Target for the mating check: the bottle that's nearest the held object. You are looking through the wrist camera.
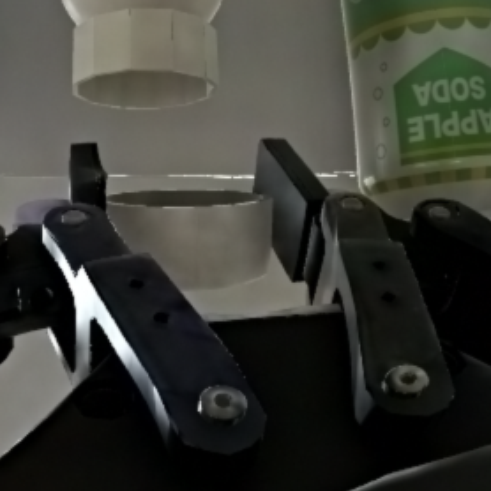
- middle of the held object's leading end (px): [183, 197]
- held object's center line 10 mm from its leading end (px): [182, 237]
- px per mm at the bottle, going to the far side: 1.0
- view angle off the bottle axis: 75°
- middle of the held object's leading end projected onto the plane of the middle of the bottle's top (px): [181, 90]
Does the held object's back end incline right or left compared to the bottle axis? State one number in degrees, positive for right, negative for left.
0
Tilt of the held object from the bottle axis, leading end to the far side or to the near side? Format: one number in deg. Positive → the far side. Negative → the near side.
-12
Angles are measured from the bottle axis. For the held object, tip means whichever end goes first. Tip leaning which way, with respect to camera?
Toward the camera.
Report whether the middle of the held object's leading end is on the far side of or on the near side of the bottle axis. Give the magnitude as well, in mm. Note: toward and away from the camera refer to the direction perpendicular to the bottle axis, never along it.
1 mm to the near side
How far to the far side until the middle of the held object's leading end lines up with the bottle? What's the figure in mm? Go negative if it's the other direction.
+1
